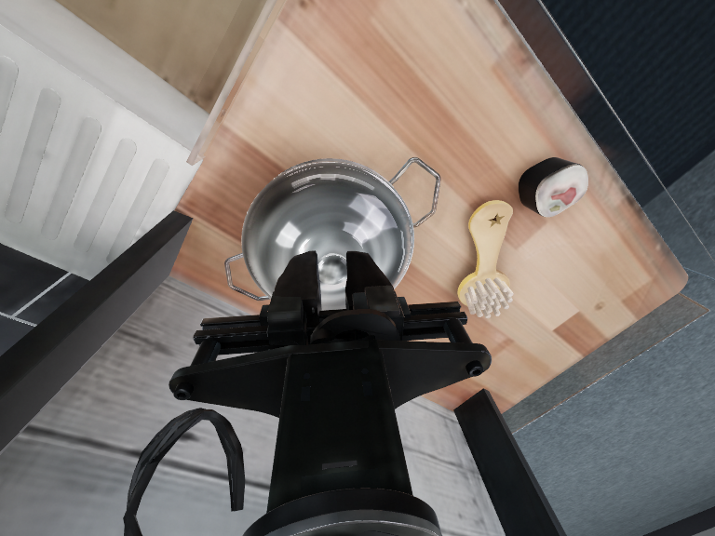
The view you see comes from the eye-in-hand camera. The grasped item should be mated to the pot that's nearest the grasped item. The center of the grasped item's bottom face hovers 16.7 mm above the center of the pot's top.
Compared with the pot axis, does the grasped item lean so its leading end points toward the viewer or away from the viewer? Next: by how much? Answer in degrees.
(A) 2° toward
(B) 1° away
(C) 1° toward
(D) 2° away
D
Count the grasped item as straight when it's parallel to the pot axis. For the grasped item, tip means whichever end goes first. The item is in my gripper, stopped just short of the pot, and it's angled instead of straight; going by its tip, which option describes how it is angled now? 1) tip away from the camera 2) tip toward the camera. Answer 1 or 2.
1
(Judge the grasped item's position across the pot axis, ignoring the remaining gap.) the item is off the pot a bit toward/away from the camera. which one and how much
toward, 3.8 mm
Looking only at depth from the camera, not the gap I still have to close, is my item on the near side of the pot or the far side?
It's on the near side.
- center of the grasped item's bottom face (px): [331, 249]
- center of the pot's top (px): [331, 242]
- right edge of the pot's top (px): [410, 235]
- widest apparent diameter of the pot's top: 162 px
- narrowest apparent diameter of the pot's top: 146 px
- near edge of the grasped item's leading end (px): [323, 161]
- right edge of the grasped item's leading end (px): [414, 242]
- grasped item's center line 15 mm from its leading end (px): [332, 263]
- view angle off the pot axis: 26°
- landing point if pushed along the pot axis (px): [330, 236]
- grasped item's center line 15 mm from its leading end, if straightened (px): [332, 263]
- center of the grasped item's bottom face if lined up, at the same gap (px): [332, 255]
